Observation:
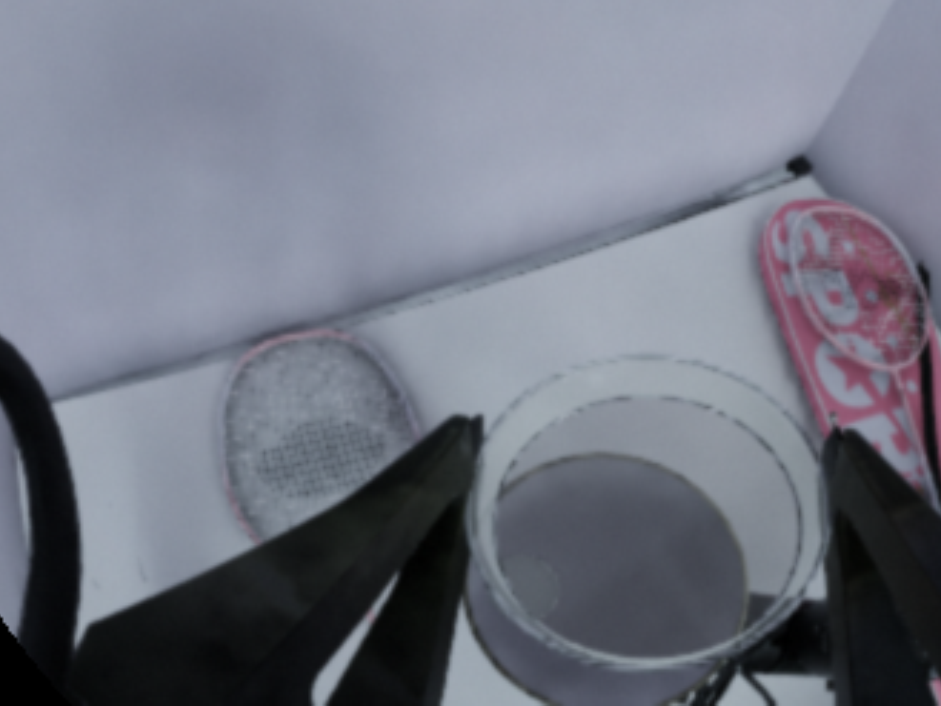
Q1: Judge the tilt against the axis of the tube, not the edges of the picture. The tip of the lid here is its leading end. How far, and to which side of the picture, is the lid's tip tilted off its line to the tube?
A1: 13.7° to the right
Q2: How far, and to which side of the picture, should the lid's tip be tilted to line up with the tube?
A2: 13.7° to the left
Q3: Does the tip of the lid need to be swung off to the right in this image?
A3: No.
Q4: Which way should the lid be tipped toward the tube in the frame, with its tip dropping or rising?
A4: rising
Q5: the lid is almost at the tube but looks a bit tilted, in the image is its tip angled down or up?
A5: its tip is angled down.
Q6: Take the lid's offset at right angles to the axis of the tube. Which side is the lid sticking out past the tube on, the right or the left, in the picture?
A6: right
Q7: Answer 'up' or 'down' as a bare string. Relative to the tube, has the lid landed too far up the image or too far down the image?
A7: up
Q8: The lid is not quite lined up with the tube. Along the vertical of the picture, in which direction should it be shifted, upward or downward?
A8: Downward
